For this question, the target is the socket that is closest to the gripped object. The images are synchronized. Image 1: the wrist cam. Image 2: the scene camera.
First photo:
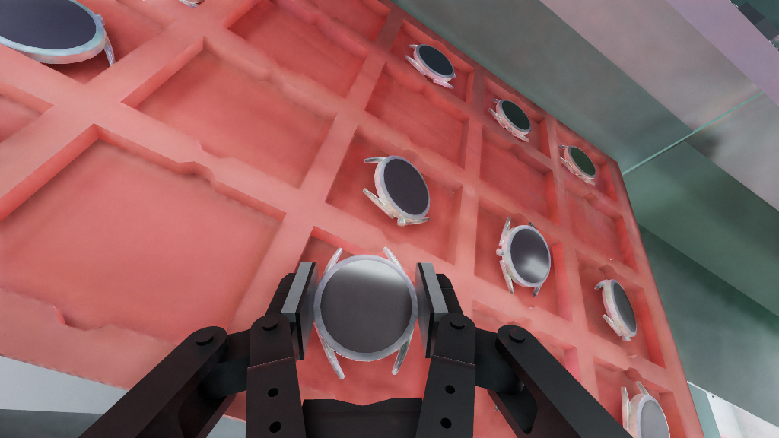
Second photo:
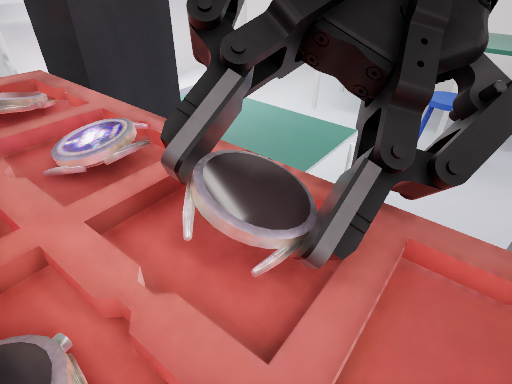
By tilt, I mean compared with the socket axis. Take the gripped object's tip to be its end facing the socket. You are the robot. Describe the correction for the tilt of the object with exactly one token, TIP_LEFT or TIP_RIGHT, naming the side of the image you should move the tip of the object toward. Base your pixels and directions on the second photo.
TIP_RIGHT
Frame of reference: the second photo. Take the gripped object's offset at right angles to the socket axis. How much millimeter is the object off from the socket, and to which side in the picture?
7.7 mm to the right
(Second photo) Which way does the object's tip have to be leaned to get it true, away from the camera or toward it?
Toward
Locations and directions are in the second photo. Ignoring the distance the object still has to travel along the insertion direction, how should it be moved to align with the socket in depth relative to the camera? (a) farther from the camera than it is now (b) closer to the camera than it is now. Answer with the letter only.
a
